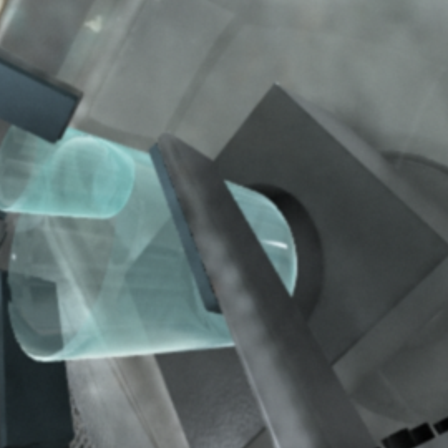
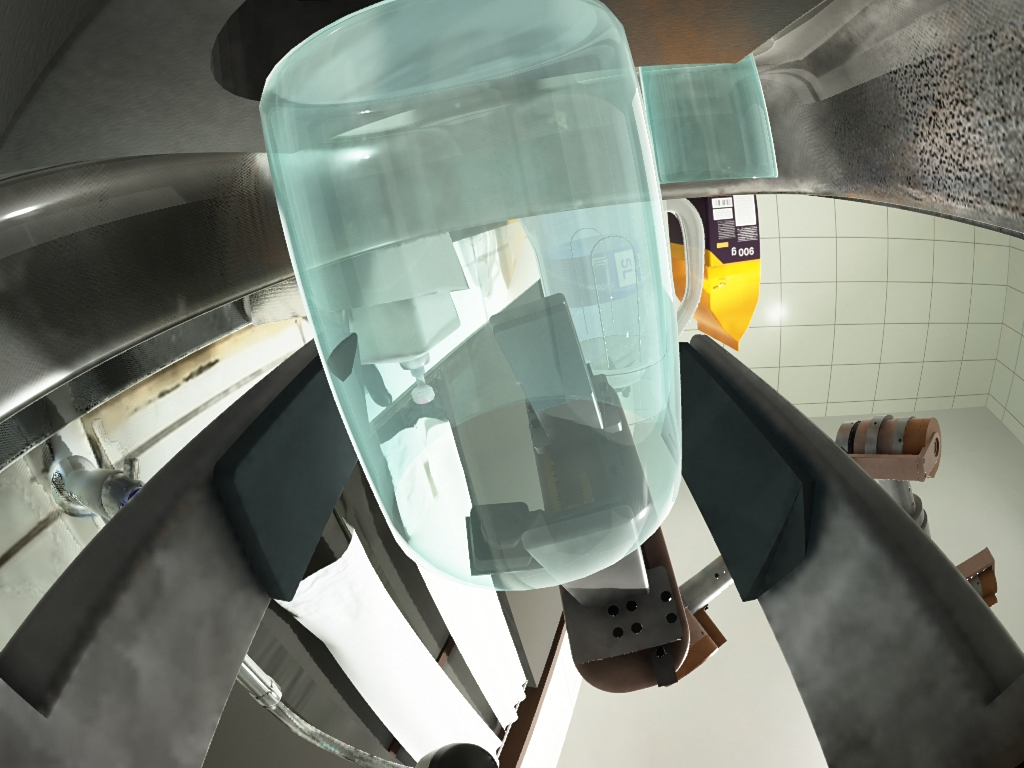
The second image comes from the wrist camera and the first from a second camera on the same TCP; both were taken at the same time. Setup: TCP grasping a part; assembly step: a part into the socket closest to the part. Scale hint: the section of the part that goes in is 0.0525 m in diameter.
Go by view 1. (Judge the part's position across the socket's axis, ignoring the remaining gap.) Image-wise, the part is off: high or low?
Low

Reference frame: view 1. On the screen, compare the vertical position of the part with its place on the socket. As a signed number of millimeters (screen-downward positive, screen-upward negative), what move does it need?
-2 mm

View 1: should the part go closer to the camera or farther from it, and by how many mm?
closer to the camera, 4 mm

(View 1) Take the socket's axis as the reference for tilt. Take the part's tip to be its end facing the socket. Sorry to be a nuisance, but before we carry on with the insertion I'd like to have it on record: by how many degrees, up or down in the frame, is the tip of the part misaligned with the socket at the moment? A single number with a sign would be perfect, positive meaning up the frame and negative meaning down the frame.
-3°

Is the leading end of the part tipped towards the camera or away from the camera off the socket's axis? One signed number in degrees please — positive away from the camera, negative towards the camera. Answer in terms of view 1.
-2

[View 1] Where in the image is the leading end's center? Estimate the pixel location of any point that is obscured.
(239, 262)

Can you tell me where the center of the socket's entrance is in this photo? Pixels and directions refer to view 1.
(255, 258)

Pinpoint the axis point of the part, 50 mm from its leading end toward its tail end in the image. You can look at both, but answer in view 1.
(123, 246)

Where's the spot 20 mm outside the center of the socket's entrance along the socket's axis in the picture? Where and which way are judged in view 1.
(218, 255)

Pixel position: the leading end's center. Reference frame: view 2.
(438, 54)

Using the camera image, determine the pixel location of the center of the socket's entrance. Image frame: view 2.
(403, 36)

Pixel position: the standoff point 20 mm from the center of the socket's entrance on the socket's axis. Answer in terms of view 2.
(428, 162)

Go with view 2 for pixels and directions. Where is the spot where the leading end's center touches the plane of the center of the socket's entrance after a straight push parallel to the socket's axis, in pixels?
(433, 31)

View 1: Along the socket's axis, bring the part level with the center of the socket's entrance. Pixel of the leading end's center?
(245, 262)

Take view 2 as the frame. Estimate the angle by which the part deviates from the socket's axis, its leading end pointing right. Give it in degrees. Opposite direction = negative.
-1

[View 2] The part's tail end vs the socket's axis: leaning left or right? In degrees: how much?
Right, 1°
